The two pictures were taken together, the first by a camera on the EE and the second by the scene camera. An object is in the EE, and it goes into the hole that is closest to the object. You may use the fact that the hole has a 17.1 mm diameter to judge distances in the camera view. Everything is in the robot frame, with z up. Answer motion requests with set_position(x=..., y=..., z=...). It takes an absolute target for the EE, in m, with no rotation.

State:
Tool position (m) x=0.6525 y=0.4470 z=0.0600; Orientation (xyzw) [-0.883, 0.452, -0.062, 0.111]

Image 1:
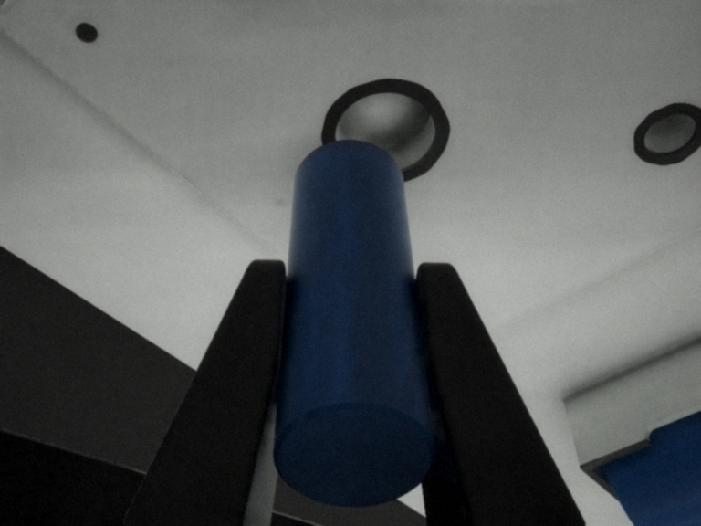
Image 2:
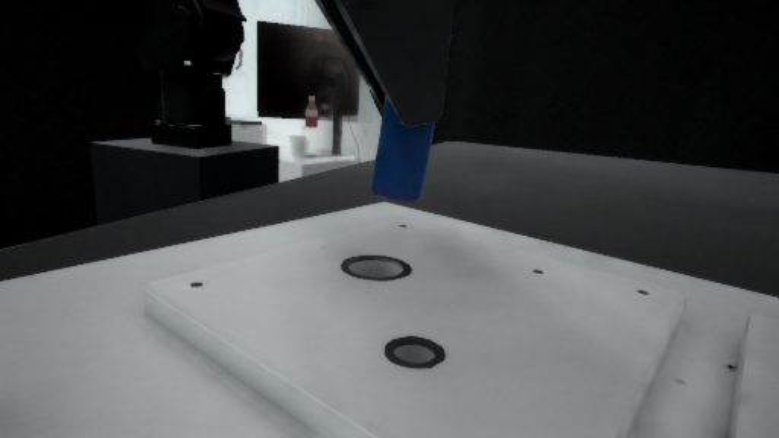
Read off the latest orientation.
[-0.883, 0.452, -0.062, 0.111]
